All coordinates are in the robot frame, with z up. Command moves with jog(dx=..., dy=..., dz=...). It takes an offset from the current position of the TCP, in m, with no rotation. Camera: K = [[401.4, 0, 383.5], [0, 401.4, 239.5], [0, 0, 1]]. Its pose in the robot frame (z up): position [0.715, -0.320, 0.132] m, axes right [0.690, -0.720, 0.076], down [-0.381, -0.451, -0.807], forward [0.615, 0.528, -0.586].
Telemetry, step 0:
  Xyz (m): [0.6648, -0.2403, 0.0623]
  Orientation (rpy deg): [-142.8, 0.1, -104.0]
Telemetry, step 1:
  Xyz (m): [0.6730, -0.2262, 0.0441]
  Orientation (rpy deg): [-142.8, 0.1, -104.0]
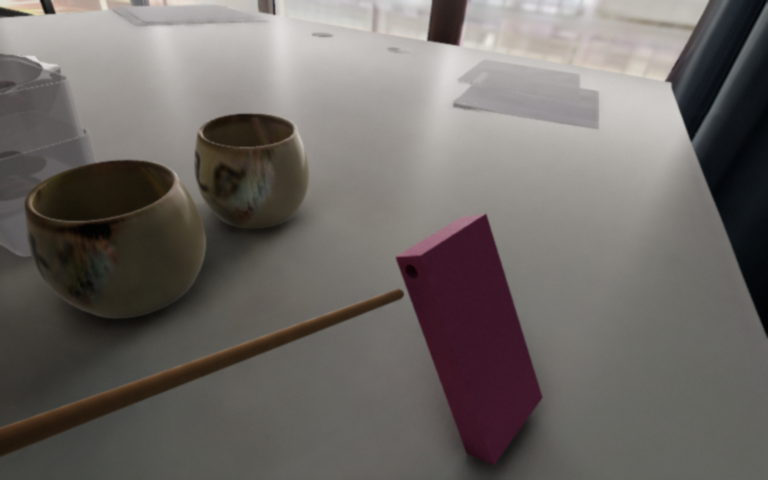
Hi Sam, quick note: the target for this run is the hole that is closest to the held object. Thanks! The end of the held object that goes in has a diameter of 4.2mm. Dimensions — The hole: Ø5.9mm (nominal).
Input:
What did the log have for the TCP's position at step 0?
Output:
[0.6648, -0.2403, 0.0623]
